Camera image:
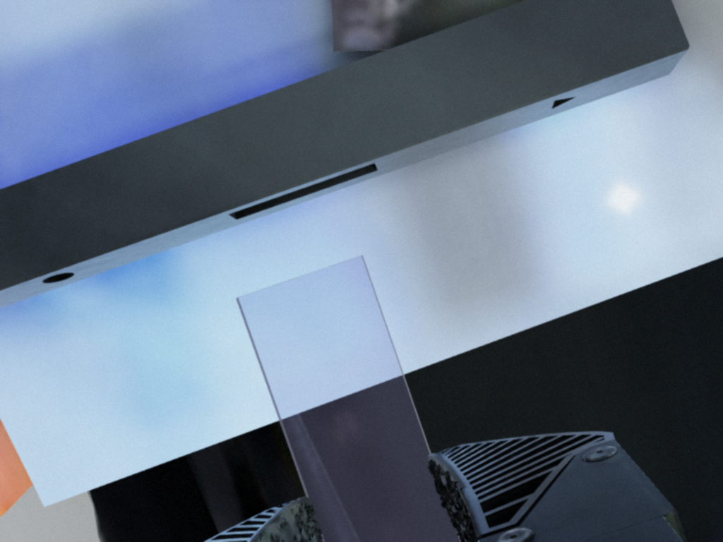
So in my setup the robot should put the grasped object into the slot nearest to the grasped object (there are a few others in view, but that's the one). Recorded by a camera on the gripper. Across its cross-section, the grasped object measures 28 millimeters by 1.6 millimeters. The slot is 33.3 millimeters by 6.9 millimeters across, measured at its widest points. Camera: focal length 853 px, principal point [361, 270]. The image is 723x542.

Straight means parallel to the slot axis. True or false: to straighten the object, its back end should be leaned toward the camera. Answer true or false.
true

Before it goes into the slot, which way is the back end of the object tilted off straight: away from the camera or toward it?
The back end is tilted 11° away from the camera.

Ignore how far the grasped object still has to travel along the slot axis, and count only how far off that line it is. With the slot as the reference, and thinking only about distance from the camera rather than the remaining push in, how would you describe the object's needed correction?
Further from the camera

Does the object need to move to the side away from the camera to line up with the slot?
Yes

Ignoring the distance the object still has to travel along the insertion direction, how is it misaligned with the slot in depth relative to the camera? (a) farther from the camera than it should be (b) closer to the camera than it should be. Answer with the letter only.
b

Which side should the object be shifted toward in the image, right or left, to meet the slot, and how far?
Right, 6.5 mm

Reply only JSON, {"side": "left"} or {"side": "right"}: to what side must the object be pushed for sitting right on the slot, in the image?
{"side": "right"}

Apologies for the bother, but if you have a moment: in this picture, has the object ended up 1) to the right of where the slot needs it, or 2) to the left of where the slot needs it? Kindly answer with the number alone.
2
